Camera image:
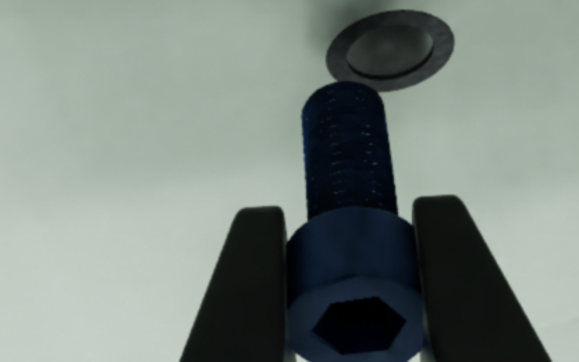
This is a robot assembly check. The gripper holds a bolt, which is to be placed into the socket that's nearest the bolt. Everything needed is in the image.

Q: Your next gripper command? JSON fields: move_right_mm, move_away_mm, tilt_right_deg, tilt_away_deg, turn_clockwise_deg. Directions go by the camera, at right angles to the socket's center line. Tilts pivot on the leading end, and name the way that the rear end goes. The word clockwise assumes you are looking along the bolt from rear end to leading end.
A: {"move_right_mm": 5.6, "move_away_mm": 0.2, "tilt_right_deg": 3, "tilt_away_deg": 16, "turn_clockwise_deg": 0}
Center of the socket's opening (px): (390, 53)
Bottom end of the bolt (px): (342, 111)
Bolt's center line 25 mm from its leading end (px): (354, 292)
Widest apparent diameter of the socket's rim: 88 px
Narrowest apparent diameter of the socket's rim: 53 px
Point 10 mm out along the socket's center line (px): (405, 133)
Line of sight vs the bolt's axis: 39°
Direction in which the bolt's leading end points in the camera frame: [0.05, -0.68, 0.73]
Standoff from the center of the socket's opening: 6.1 mm
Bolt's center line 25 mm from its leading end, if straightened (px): (380, 334)
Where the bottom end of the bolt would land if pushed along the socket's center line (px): (334, 62)
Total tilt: 16°
